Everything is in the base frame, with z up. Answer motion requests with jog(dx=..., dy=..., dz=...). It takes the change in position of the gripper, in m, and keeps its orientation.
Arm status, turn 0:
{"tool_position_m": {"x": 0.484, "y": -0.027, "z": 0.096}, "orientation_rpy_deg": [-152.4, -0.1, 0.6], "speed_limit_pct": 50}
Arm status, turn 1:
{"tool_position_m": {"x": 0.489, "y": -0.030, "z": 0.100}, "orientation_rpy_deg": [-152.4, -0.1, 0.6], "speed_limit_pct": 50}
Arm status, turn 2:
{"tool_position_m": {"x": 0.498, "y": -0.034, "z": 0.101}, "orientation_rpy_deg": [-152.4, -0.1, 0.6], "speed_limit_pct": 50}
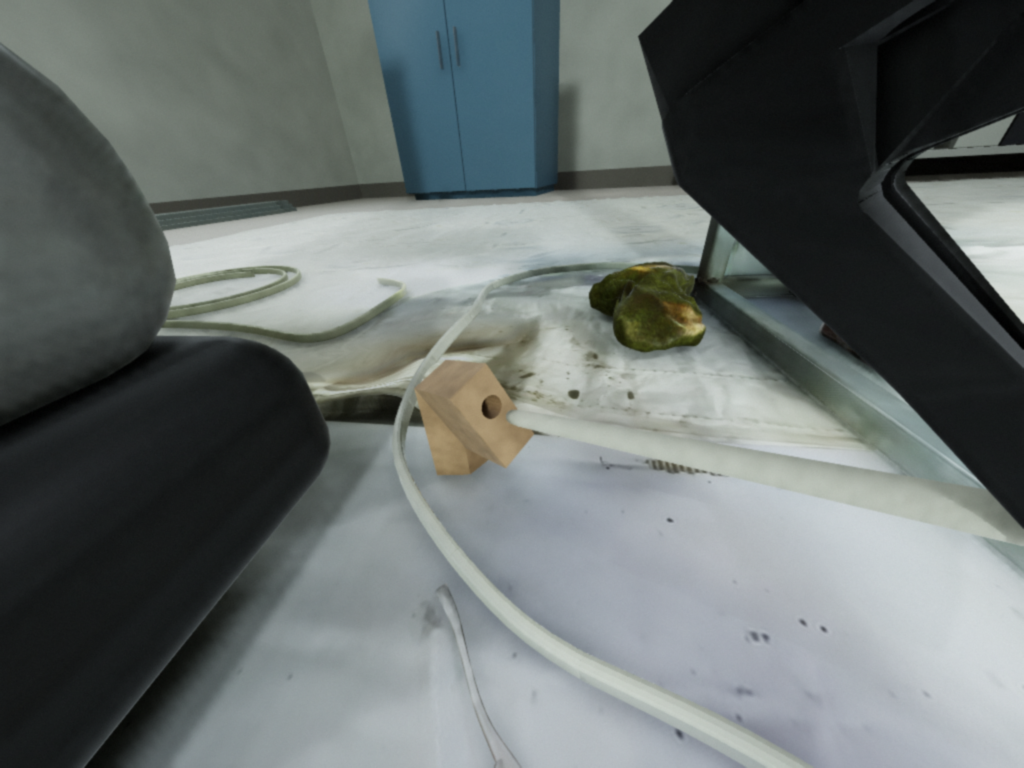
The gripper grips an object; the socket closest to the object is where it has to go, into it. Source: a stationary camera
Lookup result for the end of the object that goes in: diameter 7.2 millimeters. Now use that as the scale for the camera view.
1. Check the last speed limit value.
50%
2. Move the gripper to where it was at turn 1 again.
jog(dx=-0.009, dy=0.004, dz=-0.001)
